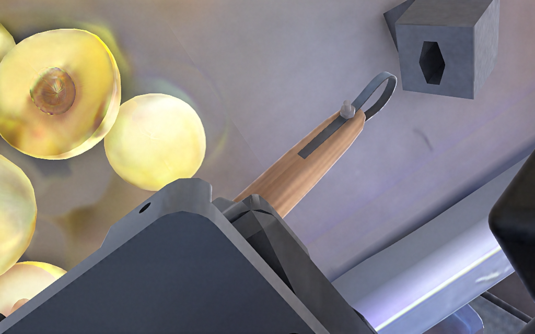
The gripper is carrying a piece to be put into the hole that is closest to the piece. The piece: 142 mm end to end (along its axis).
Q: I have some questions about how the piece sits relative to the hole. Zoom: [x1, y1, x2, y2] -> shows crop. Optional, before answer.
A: [250, 0, 470, 220]
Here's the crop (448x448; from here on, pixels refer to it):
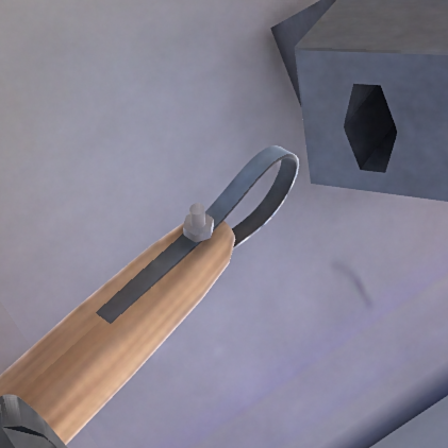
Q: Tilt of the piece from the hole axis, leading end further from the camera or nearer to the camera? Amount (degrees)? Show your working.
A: If it were straight, the piece would be seen about 43° from end-on
It's seen about 57° from end-on
Its rear end leans 57 - 43 = 14° further from the camera, so its leading end points nearer to the camera
Answer: Nearer, 14°
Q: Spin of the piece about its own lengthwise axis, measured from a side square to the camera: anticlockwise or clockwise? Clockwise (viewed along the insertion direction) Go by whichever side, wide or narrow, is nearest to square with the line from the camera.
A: Anticlockwise
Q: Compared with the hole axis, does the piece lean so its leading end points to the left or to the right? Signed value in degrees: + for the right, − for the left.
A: +7
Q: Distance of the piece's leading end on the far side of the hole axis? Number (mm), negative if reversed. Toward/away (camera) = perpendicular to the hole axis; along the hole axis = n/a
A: -2.6
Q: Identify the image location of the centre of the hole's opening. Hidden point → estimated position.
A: [369, 129]
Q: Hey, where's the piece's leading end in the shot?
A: [291, 161]
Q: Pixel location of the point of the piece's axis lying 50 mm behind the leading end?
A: [134, 311]
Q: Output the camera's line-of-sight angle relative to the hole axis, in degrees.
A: 39°
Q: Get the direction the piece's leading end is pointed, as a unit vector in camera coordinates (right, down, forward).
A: [0.71, -0.67, 0.23]
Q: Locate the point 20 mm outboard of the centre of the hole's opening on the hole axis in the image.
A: [332, 178]
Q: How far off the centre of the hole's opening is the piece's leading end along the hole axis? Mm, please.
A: 25.7 mm
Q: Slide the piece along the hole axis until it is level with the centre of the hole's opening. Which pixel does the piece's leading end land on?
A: [342, 98]
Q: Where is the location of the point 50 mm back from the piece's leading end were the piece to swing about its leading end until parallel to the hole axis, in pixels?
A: [172, 308]
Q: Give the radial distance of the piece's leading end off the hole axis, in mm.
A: 9.8 mm
